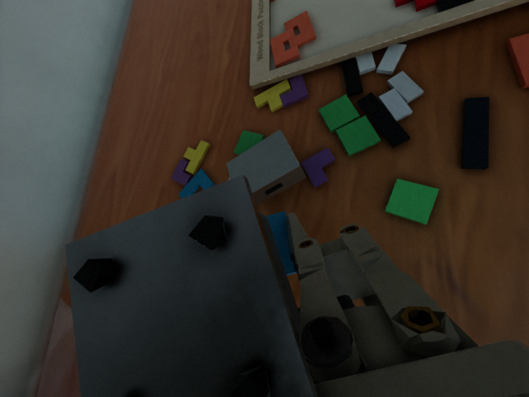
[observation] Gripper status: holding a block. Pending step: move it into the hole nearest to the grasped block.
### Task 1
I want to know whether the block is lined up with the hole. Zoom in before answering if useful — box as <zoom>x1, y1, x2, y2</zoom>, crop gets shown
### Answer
<zoom>210, 150, 340, 280</zoom>
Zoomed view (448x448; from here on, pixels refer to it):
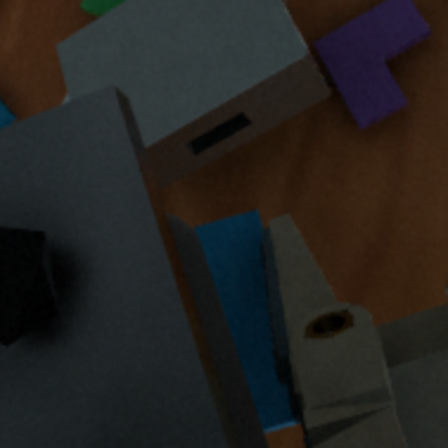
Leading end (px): (226, 222)
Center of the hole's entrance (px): (218, 134)
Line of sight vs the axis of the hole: 55°
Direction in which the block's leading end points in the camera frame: [-0.23, -0.83, 0.51]
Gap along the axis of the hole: 23 mm
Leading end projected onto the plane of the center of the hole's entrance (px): (196, 142)
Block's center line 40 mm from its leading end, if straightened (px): (290, 394)
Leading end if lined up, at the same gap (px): (249, 213)
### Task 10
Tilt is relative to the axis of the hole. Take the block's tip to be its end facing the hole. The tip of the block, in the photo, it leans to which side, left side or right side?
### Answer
right
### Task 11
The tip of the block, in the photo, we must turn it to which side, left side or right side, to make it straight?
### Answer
left
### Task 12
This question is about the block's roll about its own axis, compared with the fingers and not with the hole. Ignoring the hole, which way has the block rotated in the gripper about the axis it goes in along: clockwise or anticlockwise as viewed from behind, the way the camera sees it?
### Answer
clockwise
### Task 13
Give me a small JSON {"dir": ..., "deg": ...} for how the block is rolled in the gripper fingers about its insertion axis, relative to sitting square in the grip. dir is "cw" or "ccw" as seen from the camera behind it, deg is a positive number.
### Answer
{"dir": "cw", "deg": 10}
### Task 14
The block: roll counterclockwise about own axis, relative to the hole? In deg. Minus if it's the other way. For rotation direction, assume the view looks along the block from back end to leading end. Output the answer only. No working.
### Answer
-19
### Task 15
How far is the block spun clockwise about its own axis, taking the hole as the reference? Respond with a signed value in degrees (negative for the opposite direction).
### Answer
+19
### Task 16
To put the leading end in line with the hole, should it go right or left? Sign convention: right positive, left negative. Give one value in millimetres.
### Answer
+6
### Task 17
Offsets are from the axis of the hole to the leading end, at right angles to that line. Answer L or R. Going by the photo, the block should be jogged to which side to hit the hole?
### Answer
R
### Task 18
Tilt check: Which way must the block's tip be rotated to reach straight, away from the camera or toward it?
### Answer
The tip must be rotated 3° away from the camera.
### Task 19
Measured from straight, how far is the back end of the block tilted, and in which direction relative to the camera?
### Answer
3°, away from the camera
